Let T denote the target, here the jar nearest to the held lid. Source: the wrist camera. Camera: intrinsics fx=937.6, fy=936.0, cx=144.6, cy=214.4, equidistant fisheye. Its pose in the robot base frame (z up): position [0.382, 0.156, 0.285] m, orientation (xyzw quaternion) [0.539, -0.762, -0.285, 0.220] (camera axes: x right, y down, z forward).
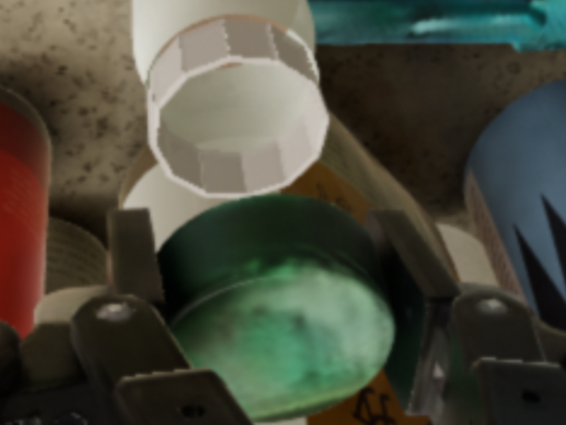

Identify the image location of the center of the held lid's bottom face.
(262, 280)
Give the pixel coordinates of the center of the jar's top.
(239, 132)
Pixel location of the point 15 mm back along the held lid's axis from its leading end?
(274, 345)
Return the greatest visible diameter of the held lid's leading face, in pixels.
232 px
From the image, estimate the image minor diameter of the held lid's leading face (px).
159 px
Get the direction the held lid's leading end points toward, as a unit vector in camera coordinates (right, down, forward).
[-0.04, -0.68, 0.73]
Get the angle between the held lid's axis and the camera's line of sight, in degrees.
48 deg
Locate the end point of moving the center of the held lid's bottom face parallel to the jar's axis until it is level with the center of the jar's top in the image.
(242, 158)
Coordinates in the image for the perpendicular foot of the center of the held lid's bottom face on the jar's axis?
(259, 252)
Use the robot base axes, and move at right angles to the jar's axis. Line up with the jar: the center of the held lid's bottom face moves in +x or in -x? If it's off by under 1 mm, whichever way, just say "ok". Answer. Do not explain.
+x
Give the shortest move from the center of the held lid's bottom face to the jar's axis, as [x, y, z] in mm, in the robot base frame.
[6.8, -1.1, 0.0]
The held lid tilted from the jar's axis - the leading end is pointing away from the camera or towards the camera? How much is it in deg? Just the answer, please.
towards, 1 deg
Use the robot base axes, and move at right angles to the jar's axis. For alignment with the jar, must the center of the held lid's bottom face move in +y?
no
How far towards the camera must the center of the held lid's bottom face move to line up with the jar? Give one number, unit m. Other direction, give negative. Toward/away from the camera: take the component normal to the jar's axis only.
0.0069
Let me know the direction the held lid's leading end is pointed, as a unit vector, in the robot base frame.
[0.02, 0.01, -1.00]
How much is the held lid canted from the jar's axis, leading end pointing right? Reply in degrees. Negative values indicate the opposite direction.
-1
